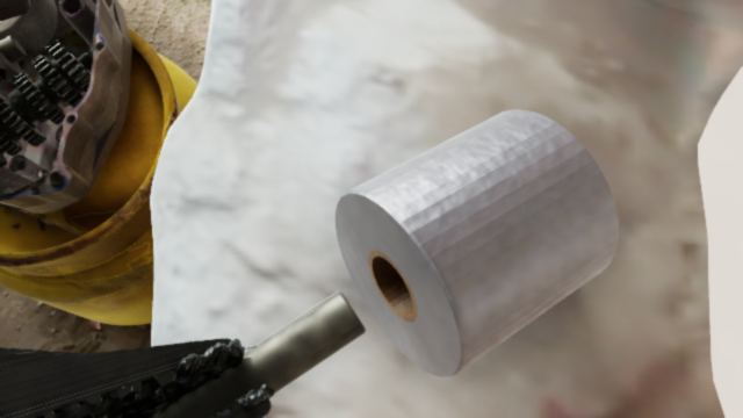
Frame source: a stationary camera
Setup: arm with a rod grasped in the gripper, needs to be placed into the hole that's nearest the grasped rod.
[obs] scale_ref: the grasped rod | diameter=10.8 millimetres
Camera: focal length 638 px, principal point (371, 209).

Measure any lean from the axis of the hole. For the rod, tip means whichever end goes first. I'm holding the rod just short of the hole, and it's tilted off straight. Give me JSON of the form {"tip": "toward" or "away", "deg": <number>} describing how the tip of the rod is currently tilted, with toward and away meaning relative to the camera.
{"tip": "toward", "deg": 16.9}
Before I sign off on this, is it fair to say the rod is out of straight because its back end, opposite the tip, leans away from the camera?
Yes
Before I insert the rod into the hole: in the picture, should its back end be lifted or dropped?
Lifted
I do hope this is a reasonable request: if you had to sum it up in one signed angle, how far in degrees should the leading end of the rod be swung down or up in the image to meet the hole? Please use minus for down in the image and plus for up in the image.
-2.5°
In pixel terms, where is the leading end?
(353, 310)
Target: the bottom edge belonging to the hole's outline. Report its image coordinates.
(409, 315)
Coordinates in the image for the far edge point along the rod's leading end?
(353, 310)
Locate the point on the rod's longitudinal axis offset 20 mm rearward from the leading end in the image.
(276, 361)
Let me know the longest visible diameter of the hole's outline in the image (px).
68 px
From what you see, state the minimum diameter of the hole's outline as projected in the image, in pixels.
24 px
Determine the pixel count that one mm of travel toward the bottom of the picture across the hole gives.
4.4
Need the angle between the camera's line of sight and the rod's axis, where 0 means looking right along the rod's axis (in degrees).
89.6°
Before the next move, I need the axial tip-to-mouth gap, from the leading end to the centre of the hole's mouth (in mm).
11 mm
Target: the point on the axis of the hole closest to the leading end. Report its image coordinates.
(352, 310)
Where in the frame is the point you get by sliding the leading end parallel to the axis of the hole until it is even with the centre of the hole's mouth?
(392, 286)
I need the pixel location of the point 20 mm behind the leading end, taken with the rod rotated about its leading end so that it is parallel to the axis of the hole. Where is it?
(274, 358)
